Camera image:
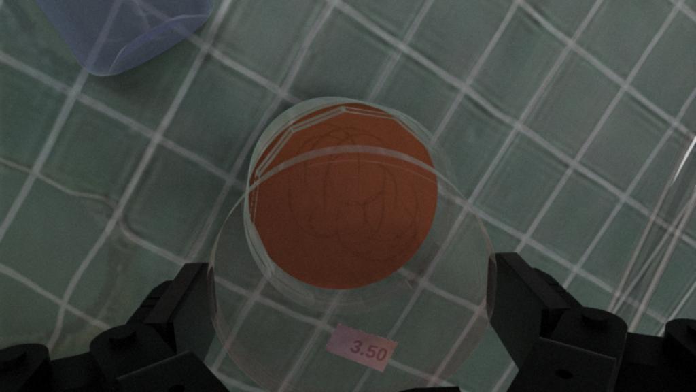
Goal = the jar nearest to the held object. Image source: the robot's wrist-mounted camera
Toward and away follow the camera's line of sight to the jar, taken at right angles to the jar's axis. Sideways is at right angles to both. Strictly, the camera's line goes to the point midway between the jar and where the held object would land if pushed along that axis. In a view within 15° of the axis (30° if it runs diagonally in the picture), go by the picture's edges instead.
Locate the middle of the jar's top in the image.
(355, 214)

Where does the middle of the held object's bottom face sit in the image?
(352, 279)

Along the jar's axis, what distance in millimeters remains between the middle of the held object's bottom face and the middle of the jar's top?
29 mm

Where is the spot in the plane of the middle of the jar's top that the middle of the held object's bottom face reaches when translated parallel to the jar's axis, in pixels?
(337, 246)

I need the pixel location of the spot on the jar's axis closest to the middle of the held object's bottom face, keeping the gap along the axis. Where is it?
(374, 241)

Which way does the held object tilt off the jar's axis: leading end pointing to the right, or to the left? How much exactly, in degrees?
8.9 deg right

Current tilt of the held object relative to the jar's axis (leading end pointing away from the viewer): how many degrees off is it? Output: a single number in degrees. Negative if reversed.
-0.1

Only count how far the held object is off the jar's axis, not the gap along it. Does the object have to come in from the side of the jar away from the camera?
Yes
